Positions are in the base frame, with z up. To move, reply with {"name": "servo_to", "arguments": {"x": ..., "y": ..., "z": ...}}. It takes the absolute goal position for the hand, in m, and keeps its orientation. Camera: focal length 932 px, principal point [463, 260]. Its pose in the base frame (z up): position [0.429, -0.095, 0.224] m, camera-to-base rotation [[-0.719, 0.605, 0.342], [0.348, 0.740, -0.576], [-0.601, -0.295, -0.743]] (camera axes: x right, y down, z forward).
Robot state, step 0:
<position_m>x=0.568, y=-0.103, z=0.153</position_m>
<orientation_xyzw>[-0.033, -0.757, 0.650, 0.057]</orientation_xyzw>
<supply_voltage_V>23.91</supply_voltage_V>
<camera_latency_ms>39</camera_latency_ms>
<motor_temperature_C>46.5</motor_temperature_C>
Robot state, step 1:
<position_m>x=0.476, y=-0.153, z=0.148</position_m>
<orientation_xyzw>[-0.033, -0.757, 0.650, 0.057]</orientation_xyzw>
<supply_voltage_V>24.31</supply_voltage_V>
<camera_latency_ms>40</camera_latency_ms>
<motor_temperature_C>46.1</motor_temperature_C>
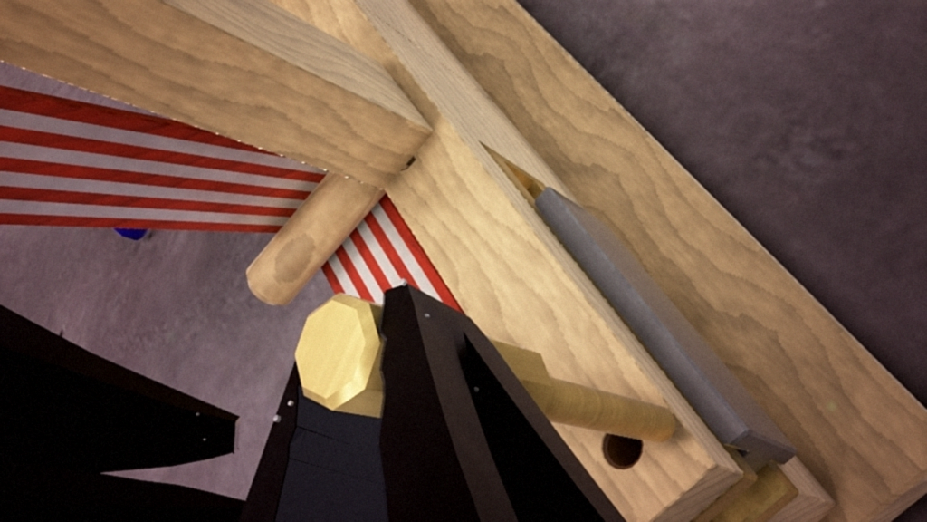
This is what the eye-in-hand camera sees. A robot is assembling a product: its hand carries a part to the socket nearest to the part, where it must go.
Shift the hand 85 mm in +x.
{"name": "servo_to", "arguments": {"x": 0.561, "y": -0.153, "z": 0.148}}
